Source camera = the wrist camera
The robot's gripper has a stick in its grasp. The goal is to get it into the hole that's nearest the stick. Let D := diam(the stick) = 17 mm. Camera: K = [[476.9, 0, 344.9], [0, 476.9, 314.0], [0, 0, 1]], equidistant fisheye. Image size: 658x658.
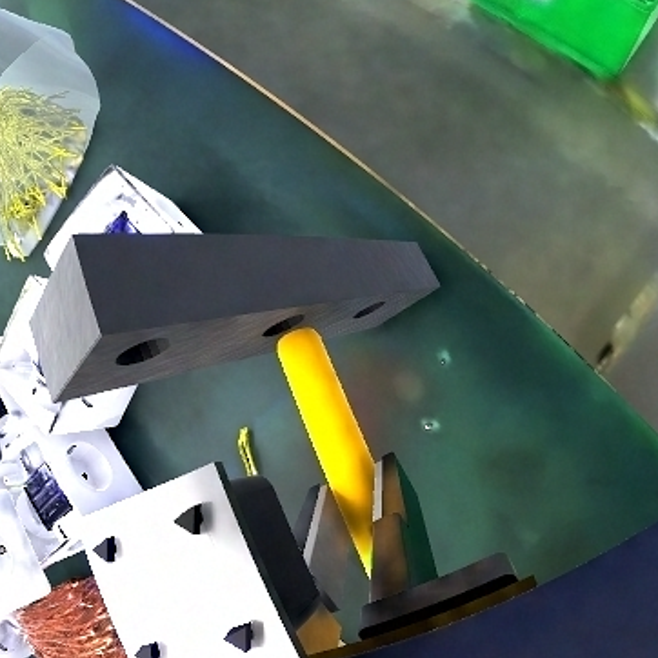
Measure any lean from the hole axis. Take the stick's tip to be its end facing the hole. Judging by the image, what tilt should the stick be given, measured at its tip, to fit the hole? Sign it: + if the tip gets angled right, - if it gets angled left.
-4°
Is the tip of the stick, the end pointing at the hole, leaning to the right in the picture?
Yes
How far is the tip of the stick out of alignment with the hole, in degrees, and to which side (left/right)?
4 degrees, right
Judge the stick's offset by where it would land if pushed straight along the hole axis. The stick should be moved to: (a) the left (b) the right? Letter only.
a
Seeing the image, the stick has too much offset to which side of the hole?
The right
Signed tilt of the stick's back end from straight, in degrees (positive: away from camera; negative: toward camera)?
-11°
